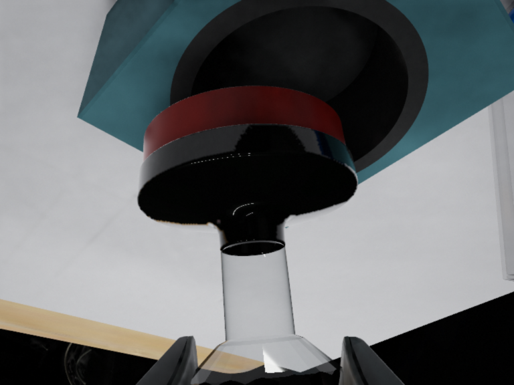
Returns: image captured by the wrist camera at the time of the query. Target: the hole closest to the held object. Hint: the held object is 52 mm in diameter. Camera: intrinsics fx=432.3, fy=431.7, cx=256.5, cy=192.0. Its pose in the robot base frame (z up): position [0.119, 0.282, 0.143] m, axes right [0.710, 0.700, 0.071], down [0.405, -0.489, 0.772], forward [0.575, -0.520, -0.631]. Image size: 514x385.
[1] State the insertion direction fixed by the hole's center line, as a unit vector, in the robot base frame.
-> [0.00, 0.00, -1.00]

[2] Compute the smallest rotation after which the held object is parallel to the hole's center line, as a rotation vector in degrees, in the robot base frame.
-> [-12, -13, 0]

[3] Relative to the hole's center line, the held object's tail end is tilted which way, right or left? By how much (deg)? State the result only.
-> 1° left

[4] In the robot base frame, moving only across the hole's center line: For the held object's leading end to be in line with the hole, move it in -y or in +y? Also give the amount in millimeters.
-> 11.8 mm +y

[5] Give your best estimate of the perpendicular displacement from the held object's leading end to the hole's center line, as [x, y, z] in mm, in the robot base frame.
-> [9.9, 11.8, 0.0]

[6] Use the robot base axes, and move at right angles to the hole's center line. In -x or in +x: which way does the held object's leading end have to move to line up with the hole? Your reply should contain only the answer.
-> +x

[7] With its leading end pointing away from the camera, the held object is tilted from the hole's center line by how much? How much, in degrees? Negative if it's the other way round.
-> -18

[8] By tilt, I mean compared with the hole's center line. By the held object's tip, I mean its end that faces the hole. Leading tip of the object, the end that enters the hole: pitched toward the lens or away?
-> Toward the lens

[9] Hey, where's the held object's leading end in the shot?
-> [244, 143]

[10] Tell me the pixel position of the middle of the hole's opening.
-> [298, 109]

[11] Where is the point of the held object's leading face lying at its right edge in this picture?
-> [341, 131]

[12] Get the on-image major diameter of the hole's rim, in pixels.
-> 221

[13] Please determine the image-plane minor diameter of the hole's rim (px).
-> 170

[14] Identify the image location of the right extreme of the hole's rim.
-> [407, 93]

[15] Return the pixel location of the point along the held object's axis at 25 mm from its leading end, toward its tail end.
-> [252, 238]

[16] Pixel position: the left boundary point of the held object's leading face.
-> [149, 155]

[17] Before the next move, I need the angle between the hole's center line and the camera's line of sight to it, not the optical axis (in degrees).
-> 41

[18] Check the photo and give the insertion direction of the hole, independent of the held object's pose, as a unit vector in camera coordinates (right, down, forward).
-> [-0.07, -0.77, 0.63]

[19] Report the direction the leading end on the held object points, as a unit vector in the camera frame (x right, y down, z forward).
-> [-0.09, -0.93, 0.36]

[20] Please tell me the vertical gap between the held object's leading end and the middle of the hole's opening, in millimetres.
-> 10.3

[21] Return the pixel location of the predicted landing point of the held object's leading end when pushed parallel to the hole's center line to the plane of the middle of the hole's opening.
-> [242, 116]

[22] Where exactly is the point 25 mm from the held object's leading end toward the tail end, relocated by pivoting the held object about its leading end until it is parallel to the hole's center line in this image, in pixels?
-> [250, 223]
